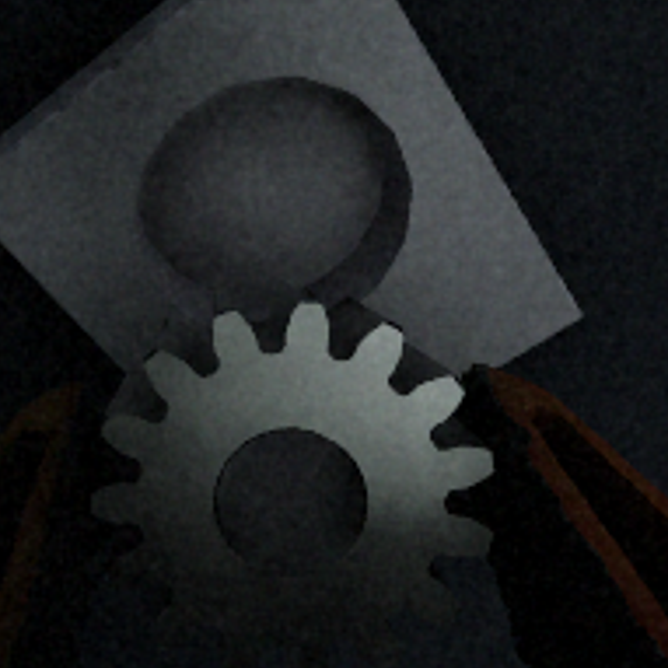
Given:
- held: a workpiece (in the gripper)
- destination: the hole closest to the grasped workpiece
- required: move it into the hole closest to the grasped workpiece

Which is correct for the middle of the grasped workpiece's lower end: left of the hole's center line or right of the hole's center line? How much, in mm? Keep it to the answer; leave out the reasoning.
9.7 mm left
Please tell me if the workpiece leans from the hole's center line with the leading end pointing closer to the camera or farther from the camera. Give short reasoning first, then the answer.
If it were straight, the workpiece would be seen about 38° from end-on
It's seen about 16° from end-on
Its rear end leans 38 - 16 = 22° closer to the camera, so its leading end points farther from the camera
So: Farther
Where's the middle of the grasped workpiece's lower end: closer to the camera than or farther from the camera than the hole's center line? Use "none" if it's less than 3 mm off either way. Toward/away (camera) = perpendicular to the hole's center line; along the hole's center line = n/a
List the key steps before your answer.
Leading end at [272, 436], hole at [273, 217]
Gap along the axis ≈ 30.1 mm
Pushed straight in, it lands at [245, 327]
Its miss has a component of 96.2 px farther from the camera
Scale that way ≈ 5.52 px/mm
Offset = 96.2 / 5.52 = 17.4 mm
So: Farther
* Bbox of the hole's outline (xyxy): [134, 77, 410, 337]
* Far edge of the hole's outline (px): [307, 331]
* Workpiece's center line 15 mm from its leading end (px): [281, 471]
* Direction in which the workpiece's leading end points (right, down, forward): [0.05, -0.11, 0.99]
